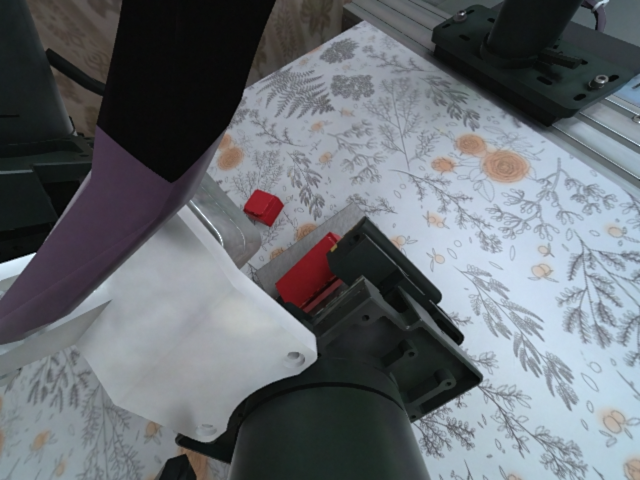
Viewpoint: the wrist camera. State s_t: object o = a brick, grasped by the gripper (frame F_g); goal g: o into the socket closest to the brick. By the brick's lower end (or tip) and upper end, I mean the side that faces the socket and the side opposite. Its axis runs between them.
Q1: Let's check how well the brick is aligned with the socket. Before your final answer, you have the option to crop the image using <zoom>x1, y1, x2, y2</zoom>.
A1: <zoom>240, 220, 400, 380</zoom>
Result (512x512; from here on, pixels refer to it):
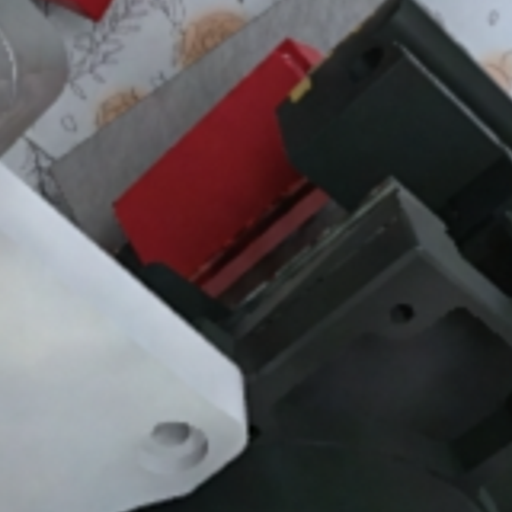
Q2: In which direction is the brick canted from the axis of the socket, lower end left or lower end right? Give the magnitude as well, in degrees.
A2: Right, 14°
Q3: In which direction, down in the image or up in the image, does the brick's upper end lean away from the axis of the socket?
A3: Down
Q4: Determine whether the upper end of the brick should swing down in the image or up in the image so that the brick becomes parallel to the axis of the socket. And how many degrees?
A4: Up, 11°
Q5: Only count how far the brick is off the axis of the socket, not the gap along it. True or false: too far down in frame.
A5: True
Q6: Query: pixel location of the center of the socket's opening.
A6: [275, 177]
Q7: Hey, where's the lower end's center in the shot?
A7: [264, 174]
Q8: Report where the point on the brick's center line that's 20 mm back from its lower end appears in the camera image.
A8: [228, 174]
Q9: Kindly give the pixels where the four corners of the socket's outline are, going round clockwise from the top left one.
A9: [151, 198], [333, 66], [405, 155], [210, 298]
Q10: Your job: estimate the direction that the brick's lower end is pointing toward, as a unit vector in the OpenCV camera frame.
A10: [0.44, 0.14, 0.89]
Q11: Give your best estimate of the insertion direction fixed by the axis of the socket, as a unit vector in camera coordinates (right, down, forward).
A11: [0.21, 0.36, 0.91]
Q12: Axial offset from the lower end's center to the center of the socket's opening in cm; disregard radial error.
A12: Hard to tell from this far: roughly 0.9 to 2.9 cm. A closer look would help.
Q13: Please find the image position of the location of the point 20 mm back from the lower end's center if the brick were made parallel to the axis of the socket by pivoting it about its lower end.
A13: [248, 156]
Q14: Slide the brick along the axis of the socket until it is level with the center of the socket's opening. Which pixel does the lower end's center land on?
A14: [274, 184]
